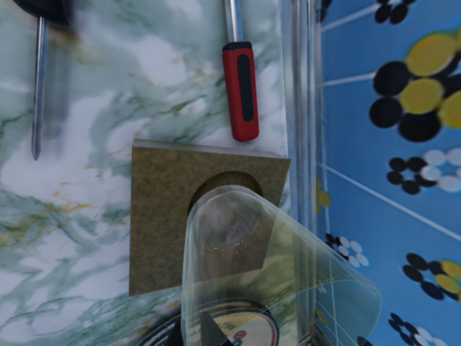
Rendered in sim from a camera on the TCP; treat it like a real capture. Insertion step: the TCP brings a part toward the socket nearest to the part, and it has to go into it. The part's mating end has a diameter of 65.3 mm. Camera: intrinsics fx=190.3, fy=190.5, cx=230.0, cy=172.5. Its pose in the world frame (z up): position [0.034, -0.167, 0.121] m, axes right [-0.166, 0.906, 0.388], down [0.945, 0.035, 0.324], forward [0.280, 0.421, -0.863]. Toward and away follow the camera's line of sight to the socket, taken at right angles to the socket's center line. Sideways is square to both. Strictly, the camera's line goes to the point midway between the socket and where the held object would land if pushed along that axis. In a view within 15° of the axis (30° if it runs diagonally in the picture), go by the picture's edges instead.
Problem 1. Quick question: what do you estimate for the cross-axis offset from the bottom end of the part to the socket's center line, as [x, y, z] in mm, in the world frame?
[-5.8, 2.7, 0.0]
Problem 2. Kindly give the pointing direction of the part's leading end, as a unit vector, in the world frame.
[-0.06, 0.09, -0.99]
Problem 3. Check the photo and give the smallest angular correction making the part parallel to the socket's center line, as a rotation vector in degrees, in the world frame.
[-5, -3, 0]
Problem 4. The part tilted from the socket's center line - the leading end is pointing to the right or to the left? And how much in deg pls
Right, 6 deg
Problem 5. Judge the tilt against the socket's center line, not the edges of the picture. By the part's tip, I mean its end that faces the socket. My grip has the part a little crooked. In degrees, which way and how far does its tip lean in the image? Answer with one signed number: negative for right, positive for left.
-6°
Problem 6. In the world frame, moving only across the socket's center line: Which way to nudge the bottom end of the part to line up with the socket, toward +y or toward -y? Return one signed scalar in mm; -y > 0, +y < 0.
-2.7
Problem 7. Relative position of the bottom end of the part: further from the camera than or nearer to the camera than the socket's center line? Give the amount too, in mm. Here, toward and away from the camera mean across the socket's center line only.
Further, 2.6 mm
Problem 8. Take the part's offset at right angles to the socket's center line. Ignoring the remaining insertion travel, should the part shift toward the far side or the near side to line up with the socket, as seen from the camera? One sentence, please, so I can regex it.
It should shift toward the near side.
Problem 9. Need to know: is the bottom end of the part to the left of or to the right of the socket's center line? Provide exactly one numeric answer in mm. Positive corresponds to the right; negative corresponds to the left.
-5.8
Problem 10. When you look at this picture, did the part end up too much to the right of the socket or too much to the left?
left
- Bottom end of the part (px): (226, 218)
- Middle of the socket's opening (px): (228, 209)
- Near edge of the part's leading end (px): (206, 191)
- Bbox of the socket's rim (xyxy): [187, 170, 263, 243]
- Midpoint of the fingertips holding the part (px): (192, 331)
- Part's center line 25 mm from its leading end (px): (236, 239)
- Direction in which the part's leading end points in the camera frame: [-0.30, -0.37, 0.88]
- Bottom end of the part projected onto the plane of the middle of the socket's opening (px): (224, 215)
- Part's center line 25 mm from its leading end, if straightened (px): (239, 237)
